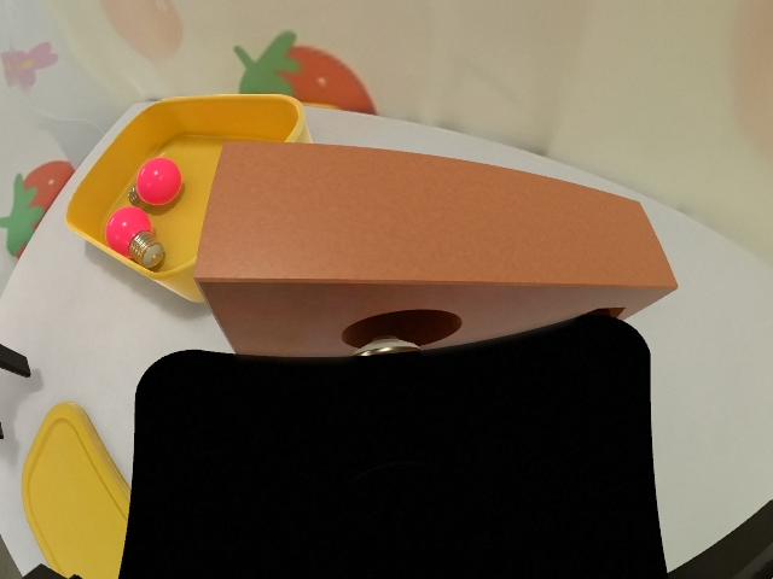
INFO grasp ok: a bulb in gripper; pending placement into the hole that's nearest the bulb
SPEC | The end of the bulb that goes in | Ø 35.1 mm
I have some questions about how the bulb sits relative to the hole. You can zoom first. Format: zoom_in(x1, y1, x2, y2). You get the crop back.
zoom_in(240, 150, 530, 440)
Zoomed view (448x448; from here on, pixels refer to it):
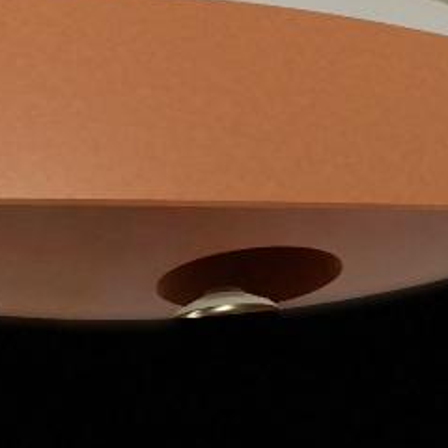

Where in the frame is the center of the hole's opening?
x=249, y=282

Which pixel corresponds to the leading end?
x=222, y=288

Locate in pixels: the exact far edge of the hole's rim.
x=250, y=307

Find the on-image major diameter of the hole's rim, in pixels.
188 px

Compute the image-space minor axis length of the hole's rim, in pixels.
59 px

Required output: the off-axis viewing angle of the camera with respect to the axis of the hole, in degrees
72°

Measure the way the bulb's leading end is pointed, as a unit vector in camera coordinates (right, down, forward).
[-0.11, -0.92, 0.38]

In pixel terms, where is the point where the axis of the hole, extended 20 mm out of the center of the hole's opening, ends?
x=262, y=383

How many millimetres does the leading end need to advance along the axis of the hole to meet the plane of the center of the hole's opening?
1.1 mm

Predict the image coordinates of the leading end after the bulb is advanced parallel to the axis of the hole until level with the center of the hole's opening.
x=221, y=283

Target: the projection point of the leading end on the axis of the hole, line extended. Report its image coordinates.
x=250, y=288

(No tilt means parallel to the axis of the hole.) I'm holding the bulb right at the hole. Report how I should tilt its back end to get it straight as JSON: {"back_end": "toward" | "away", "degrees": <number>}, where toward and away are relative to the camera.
{"back_end": "toward", "degrees": 3}

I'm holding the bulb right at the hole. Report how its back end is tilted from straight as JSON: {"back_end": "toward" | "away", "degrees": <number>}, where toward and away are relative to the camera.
{"back_end": "away", "degrees": 3}

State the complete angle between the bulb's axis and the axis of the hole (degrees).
3°
